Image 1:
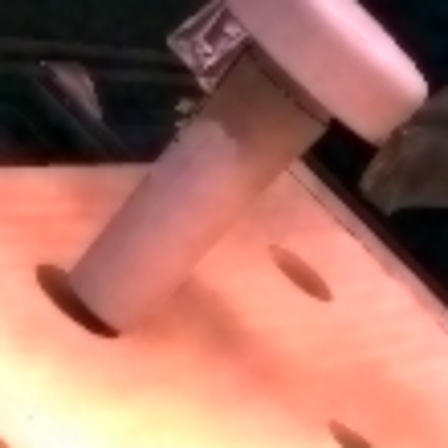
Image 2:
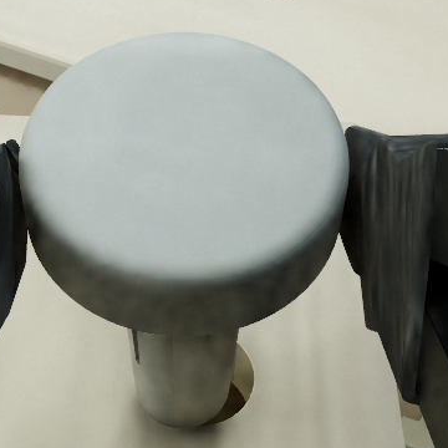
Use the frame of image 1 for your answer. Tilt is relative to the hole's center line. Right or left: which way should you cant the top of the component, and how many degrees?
Left, 3 degrees
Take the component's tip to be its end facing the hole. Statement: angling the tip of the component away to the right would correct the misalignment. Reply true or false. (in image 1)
true
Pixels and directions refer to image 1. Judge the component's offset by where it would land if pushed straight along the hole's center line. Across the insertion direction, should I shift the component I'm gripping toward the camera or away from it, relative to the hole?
I should shift it toward the camera.
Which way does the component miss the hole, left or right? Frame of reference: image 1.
right
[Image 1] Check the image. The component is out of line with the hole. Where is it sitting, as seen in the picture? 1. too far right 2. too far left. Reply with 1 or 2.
1
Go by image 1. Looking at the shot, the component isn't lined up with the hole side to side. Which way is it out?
Right
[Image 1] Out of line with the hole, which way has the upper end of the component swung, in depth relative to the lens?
Away from the lens
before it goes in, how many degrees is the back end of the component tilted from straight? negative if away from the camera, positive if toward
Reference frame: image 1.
-5°
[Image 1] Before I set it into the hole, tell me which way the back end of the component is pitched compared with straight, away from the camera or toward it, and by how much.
Away from the camera by 5°
